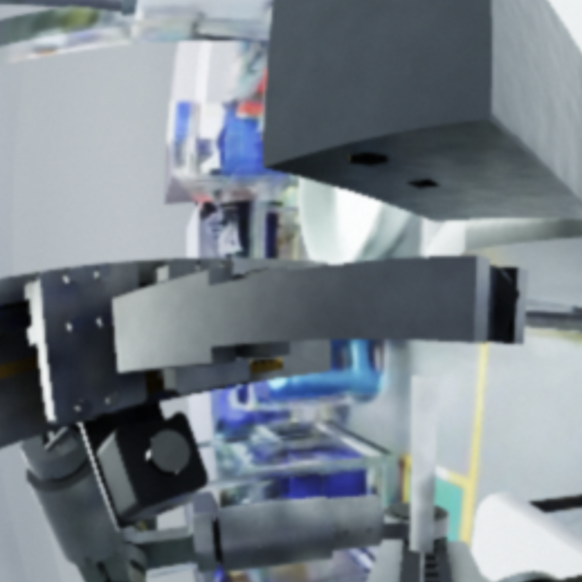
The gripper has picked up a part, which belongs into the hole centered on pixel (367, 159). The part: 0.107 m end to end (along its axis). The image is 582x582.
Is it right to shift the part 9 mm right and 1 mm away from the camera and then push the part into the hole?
No. That move goes the wrong way. Tilt the part's back end 2° toward the camera, pivoting on its leading end. Shift the part 9 mm left and 1 mm away from the camera. Then guide it straight in.
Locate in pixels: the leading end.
(424, 376)
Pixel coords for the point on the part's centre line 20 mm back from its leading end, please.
(422, 500)
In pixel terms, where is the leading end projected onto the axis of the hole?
(365, 375)
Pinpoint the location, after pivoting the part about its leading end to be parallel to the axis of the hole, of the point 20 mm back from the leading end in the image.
(422, 501)
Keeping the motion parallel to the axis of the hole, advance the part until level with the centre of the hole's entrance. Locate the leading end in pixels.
(429, 157)
